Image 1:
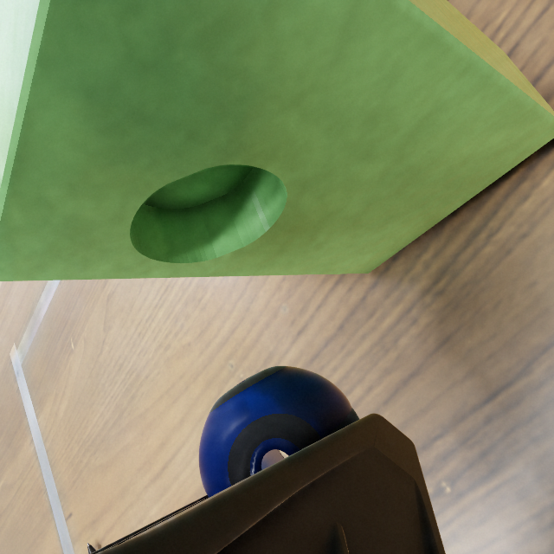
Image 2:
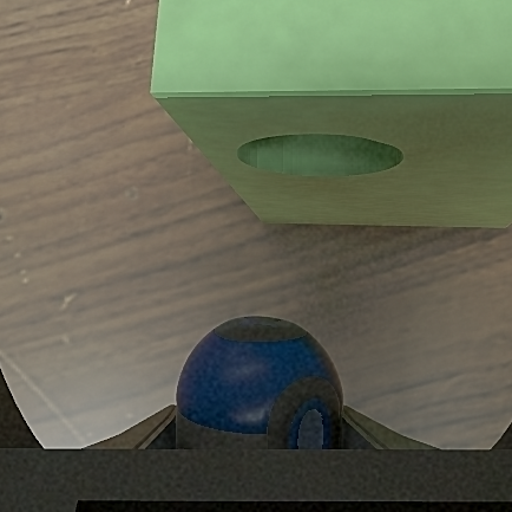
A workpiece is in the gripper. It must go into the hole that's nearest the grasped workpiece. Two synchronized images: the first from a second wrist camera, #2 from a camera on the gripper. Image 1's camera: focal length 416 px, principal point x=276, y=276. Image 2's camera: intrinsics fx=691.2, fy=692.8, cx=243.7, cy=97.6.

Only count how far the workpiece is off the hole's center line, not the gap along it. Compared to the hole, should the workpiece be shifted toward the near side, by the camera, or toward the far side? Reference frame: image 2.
Toward the near side, 4 mm.
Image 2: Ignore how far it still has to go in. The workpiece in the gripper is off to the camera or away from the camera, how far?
Away from the camera, 4 mm.
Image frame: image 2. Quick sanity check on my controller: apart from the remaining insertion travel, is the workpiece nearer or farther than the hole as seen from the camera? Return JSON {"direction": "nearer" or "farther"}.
{"direction": "farther"}
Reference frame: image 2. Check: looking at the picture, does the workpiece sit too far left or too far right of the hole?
Too far left
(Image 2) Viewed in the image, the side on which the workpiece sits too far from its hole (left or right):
Left
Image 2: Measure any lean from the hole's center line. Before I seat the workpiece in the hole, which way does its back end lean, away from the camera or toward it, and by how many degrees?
Away from the camera, by 14.2 degrees.
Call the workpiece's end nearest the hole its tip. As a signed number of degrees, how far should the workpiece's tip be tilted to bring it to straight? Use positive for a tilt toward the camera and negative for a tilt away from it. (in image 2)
-14.2°
